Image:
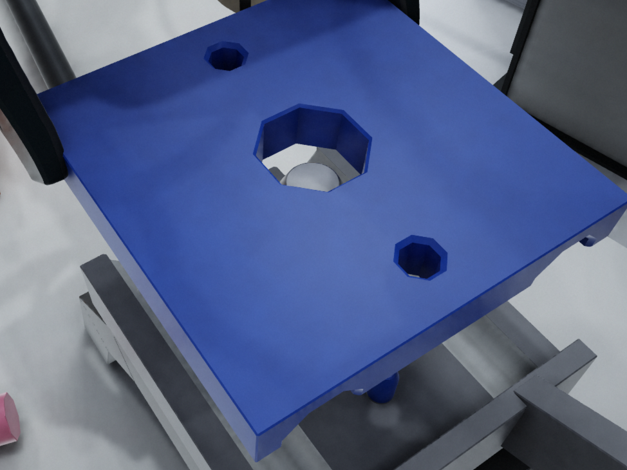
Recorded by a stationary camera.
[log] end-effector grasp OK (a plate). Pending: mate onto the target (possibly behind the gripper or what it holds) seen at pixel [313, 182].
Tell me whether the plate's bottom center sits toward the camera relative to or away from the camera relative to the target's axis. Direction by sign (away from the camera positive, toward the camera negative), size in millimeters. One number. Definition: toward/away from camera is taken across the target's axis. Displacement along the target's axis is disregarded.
-2.5
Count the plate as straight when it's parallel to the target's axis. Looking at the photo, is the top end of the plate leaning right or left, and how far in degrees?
Right, 2°
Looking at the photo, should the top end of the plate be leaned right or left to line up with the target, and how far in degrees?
Left, 2°
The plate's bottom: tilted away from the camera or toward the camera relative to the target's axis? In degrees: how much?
1° away
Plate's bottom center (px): (308, 184)
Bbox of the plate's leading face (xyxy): [36, 7, 608, 463]
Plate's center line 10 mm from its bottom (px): (312, 153)
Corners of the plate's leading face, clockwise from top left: (36, 138), (341, 7), (608, 235), (255, 463)
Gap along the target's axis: 1.8 mm
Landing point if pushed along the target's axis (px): (307, 190)
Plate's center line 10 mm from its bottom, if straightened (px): (310, 153)
